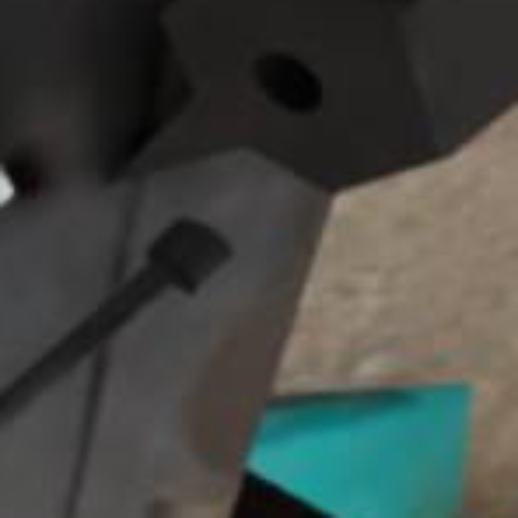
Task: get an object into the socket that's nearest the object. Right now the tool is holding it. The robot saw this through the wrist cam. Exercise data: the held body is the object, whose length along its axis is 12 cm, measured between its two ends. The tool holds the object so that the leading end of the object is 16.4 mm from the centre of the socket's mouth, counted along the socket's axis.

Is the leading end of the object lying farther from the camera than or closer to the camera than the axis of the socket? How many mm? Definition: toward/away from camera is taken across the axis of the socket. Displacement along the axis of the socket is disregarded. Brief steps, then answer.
Leading end at (205, 237), socket at (286, 82)
Gap along the axis ≈ 16.4 mm
Pushed straight in, it lands at (351, 113)
Its miss has a component of 18.1 px closer to the camera
Scale that way ≈ 6.11 px/mm
Offset = 18.1 / 6.11 = 3.0 mm
So: 3.0 mm closer
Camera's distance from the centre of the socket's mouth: 12.7 cm
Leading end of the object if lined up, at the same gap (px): (150, 203)
